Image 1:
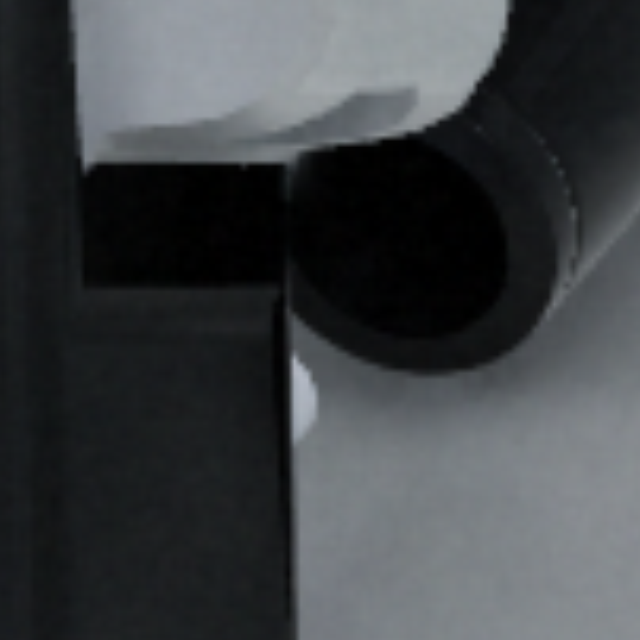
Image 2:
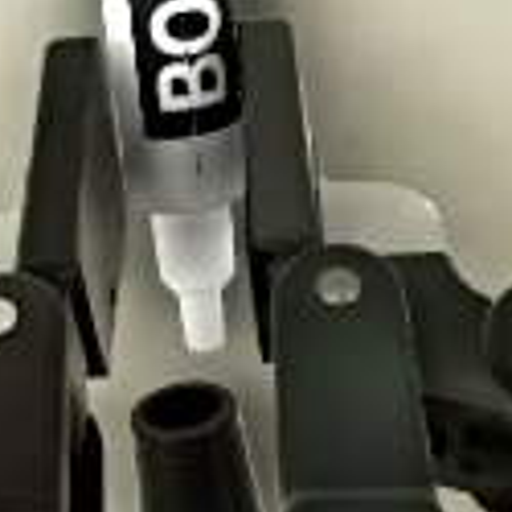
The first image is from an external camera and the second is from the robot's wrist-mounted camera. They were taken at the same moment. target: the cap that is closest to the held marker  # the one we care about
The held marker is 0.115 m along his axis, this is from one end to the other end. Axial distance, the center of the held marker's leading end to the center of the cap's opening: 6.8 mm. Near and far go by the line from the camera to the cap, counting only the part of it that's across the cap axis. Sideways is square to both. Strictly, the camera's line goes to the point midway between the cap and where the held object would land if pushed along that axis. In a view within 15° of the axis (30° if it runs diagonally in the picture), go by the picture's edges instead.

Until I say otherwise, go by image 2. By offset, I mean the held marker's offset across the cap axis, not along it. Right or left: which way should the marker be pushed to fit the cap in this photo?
It should be pushed to the left.
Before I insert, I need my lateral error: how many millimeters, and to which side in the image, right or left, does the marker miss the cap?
4.6 mm, right
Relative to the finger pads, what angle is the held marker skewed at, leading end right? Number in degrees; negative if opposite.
0
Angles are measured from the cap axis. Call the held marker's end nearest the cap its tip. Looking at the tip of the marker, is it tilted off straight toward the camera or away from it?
Away
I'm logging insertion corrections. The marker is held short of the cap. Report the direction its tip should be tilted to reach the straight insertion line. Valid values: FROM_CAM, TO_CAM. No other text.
TO_CAM
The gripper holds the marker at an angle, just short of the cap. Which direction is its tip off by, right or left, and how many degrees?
Left, 3 degrees
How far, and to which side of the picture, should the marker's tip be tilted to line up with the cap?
3° to the right
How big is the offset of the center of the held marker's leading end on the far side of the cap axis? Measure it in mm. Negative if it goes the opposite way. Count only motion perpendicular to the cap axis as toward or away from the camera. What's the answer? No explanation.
+3.1
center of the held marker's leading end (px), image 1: [274, 381]
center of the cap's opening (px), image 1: [394, 234]
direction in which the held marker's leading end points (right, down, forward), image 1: [0.40, -0.48, 0.78]
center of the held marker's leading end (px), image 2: [205, 347]
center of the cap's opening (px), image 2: [182, 408]
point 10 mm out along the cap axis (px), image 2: [171, 342]
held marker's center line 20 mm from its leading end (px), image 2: [191, 218]
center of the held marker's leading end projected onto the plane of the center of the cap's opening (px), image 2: [213, 391]
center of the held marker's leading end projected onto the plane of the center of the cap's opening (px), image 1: [329, 305]
